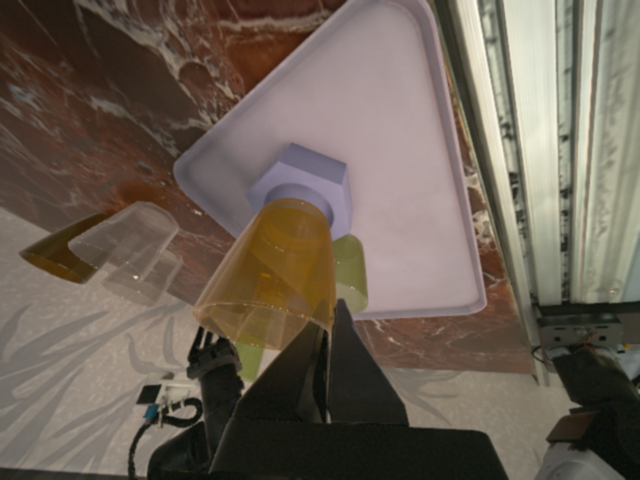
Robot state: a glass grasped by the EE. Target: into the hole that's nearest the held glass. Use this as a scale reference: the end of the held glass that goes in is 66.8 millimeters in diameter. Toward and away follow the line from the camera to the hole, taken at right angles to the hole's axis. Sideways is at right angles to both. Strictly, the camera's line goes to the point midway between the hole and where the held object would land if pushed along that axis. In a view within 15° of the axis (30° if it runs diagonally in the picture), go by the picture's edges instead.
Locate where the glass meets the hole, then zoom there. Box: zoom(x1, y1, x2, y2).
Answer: zoom(220, 100, 460, 340)
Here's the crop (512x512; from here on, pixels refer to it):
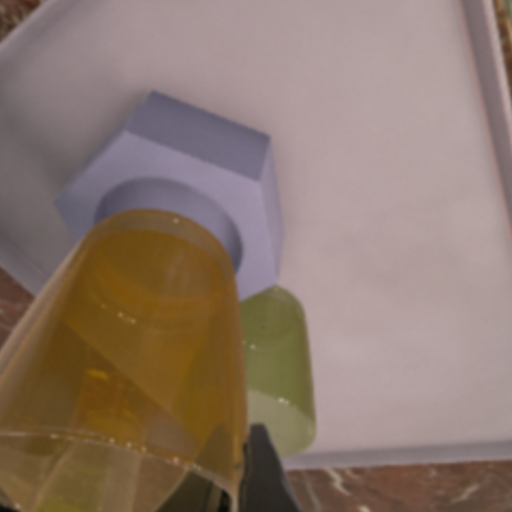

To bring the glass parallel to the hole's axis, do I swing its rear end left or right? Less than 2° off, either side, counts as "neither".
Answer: Left

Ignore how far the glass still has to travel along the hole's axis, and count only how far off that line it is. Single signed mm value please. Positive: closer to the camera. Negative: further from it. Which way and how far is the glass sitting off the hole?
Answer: 6
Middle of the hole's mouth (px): (167, 244)
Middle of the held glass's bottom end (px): (159, 264)
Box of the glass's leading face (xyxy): [88, 206, 231, 310]
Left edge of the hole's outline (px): (94, 213)
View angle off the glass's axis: 46°
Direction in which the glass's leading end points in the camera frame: [0.10, -0.75, 0.65]
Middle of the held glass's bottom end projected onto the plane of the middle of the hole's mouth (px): (171, 236)
